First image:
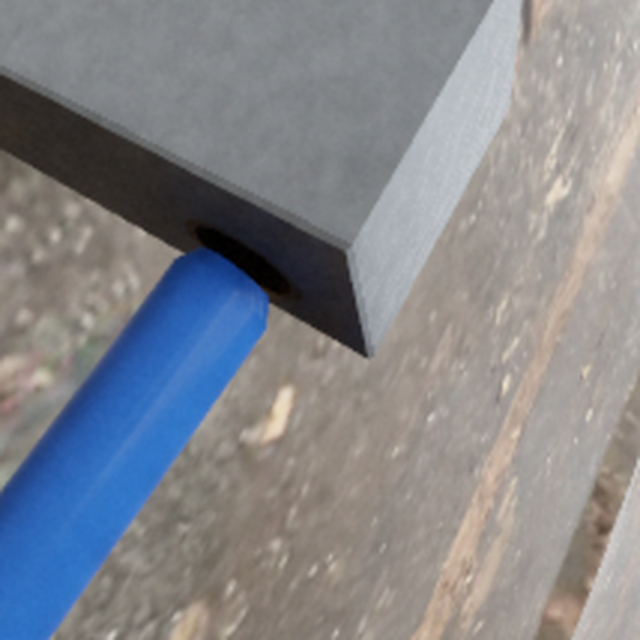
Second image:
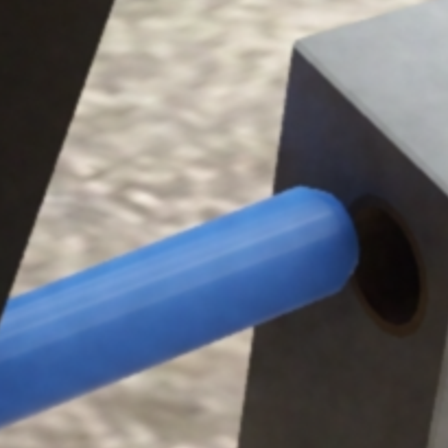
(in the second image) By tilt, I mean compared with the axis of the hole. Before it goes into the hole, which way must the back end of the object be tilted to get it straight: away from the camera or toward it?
The back end must be tilted 3° toward the camera.
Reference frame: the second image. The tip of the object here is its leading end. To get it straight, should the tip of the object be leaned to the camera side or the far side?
Lean it 3° to the far side.
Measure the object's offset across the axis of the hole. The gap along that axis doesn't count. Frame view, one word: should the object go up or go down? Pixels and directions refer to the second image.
down
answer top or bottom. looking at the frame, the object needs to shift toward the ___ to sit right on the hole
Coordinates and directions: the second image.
bottom
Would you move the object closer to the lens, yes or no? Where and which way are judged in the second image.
Yes
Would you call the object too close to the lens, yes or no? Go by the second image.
No
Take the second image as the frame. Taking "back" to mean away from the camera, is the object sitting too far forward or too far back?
too far back
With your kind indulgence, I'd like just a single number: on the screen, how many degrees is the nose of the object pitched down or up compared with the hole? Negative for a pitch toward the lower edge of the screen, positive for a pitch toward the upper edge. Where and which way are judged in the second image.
+3°
